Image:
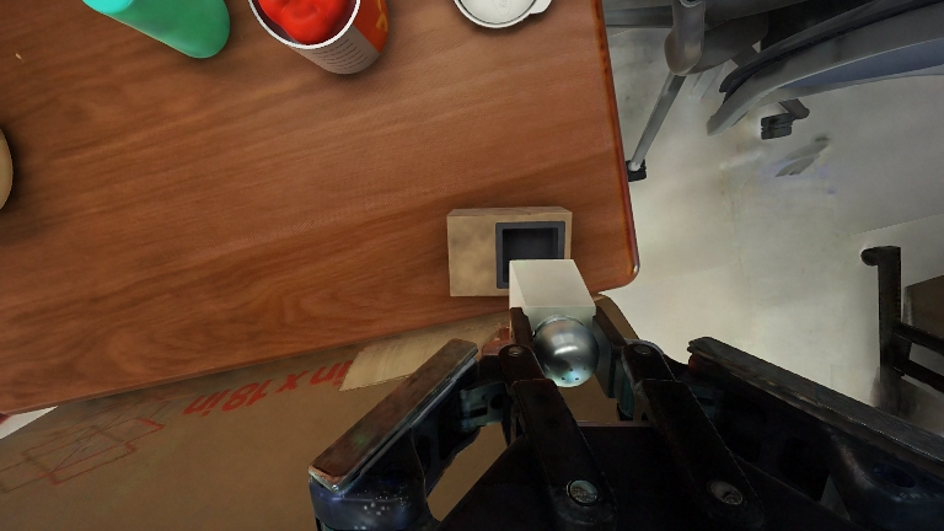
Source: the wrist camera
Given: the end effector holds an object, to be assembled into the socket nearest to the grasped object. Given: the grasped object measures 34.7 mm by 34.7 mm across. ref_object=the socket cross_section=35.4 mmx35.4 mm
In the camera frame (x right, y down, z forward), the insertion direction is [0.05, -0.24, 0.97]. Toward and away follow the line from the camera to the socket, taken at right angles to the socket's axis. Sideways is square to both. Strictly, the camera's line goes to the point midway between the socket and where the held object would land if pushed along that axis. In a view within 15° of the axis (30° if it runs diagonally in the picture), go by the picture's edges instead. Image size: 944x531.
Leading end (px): (540, 288)
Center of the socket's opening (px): (530, 255)
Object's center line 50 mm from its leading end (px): (556, 330)
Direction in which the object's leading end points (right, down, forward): [0.04, -0.30, 0.95]

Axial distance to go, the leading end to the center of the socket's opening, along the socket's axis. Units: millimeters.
Unclear from nearly end-on: probably 19 to 45 mm. A look from the side would help.
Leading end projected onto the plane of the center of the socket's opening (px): (533, 272)
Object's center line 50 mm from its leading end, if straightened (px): (555, 323)

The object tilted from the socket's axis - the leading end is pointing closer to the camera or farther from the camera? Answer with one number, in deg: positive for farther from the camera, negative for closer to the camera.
-3.7

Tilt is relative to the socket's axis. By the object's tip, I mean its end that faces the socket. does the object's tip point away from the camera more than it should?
no

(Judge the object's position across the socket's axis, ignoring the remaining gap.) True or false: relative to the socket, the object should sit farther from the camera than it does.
False

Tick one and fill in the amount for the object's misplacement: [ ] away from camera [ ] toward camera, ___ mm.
Away from camera, 11.5 mm
